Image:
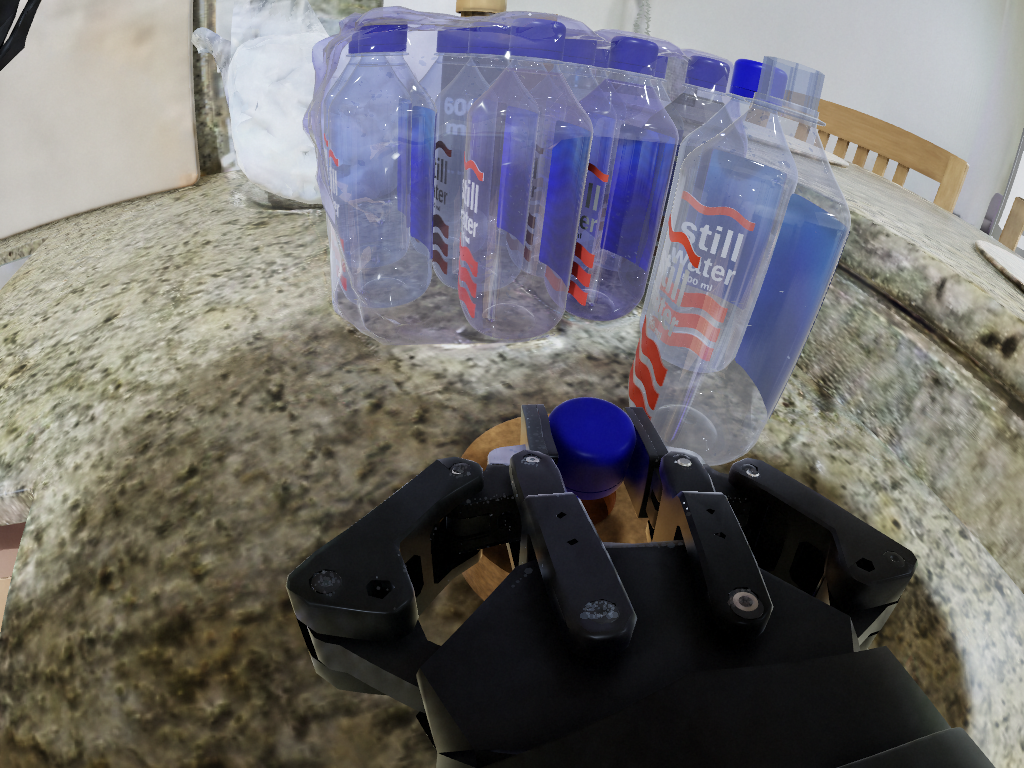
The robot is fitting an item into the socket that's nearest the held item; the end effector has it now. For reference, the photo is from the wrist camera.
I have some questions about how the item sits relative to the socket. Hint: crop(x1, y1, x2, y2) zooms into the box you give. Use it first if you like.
crop(470, 380, 710, 620)
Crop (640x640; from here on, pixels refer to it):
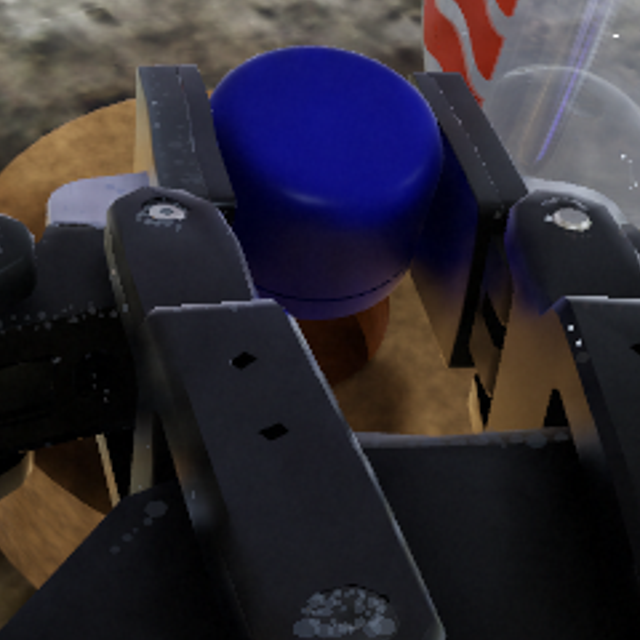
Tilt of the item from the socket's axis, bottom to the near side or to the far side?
far side
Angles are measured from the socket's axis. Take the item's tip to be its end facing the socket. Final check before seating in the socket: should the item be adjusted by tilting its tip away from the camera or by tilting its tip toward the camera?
It should be adjusted by tilting its tip 3° toward the camera.
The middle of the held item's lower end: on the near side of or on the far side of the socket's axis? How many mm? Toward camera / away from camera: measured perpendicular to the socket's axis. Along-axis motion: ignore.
4.4 mm to the far side
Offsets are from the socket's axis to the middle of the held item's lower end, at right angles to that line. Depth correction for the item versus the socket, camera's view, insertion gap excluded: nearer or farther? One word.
nearer
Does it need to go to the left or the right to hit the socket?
left
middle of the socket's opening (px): (261, 289)
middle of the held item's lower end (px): (301, 229)
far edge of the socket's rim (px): (287, 200)
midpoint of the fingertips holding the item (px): (293, 140)
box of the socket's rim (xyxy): [131, 195, 389, 396]
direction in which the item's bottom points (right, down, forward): [-0.06, 0.76, 0.65]
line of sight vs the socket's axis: 41°
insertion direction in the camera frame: [-0.09, 0.78, 0.61]
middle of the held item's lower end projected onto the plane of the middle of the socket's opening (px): (289, 271)
